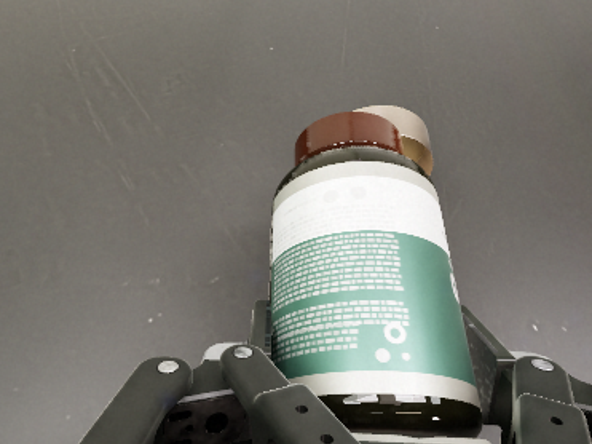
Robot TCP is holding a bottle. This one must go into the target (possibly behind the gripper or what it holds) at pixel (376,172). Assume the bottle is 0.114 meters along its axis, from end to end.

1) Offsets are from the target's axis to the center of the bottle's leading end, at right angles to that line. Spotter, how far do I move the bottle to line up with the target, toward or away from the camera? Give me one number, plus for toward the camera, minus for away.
-27.5 mm

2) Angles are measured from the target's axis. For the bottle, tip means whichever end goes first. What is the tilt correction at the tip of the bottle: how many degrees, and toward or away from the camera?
3° away from the camera

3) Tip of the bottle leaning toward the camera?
Yes

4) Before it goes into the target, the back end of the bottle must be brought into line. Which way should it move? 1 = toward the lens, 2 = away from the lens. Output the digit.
1

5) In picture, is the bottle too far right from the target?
No

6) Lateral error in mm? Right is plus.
-11.5 mm
